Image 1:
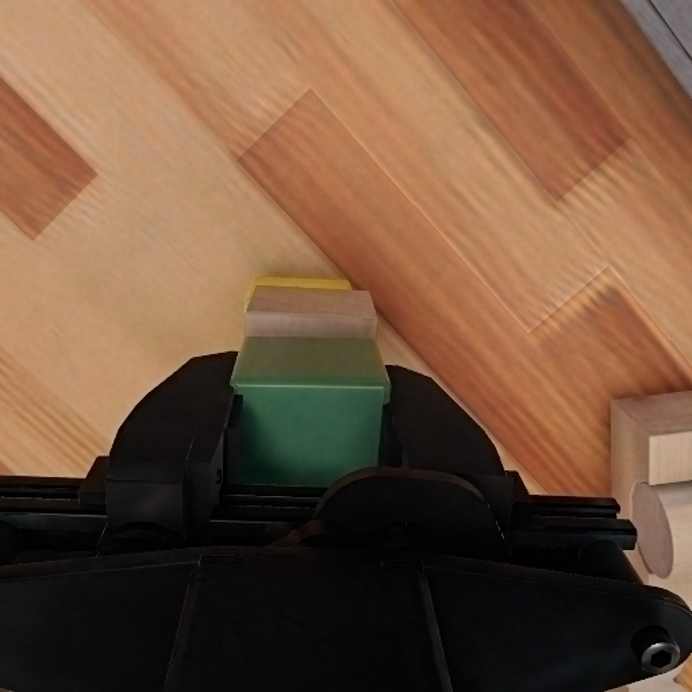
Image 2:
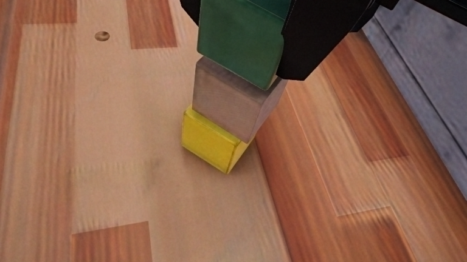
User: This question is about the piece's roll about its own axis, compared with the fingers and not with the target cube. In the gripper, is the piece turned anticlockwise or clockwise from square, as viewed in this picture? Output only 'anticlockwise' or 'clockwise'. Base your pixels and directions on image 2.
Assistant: anticlockwise
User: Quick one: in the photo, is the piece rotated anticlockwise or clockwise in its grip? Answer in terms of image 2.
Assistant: It's rotated anticlockwise in its grip.
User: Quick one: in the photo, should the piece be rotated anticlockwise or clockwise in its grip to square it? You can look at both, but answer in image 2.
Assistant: It should be rotated clockwise in its grip.
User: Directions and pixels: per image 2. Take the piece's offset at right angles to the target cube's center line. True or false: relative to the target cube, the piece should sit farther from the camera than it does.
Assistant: True
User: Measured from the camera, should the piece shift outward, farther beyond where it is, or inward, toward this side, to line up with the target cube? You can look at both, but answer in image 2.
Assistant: Outward
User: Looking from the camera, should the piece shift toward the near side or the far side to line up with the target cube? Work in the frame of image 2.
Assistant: Far side
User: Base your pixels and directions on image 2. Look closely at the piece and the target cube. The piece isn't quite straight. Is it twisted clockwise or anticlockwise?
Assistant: anticlockwise
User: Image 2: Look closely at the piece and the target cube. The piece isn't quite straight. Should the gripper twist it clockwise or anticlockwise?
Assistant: clockwise
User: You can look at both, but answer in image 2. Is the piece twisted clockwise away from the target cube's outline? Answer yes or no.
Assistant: No
